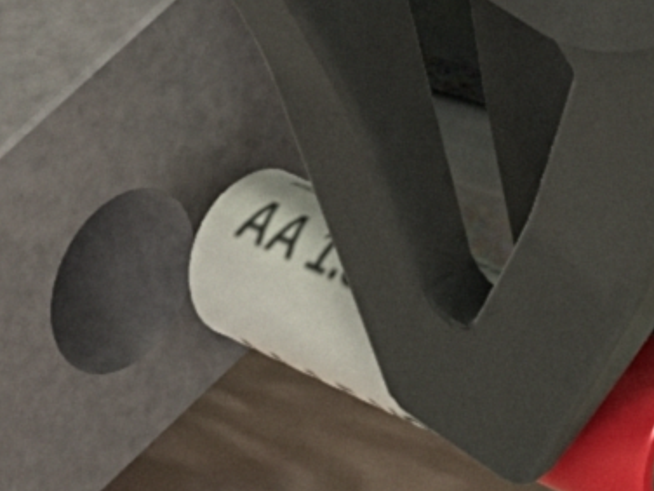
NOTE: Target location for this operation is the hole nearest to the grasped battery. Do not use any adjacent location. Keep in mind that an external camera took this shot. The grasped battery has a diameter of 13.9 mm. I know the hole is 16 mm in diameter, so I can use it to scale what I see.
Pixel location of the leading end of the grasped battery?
[246, 248]
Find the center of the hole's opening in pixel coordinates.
[123, 281]
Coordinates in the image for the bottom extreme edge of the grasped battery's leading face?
[209, 327]
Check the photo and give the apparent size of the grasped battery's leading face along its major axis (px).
174
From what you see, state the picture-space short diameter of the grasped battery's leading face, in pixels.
110
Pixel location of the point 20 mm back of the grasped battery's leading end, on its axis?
[425, 330]
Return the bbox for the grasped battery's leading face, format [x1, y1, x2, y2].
[183, 166, 306, 330]
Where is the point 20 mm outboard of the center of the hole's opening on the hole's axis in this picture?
[296, 365]
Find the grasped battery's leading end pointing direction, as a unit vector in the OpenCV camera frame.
[-0.70, -0.28, 0.66]
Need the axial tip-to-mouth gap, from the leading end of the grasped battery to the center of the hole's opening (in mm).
8.4
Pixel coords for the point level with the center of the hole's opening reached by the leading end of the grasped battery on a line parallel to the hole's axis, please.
[173, 214]
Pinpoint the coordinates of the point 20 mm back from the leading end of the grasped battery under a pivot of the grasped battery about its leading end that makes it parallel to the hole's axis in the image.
[424, 332]
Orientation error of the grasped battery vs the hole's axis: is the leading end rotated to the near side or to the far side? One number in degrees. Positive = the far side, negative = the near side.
0
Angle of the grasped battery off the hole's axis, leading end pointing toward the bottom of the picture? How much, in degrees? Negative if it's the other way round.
1
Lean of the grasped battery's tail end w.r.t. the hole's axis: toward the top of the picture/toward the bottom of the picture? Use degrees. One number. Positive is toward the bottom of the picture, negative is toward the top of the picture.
-1
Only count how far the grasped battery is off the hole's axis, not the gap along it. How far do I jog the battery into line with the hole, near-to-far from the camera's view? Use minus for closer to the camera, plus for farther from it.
-2.2 mm
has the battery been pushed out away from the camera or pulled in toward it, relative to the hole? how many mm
pushed out away from the camera, 2.2 mm
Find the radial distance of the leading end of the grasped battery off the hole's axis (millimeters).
7.0
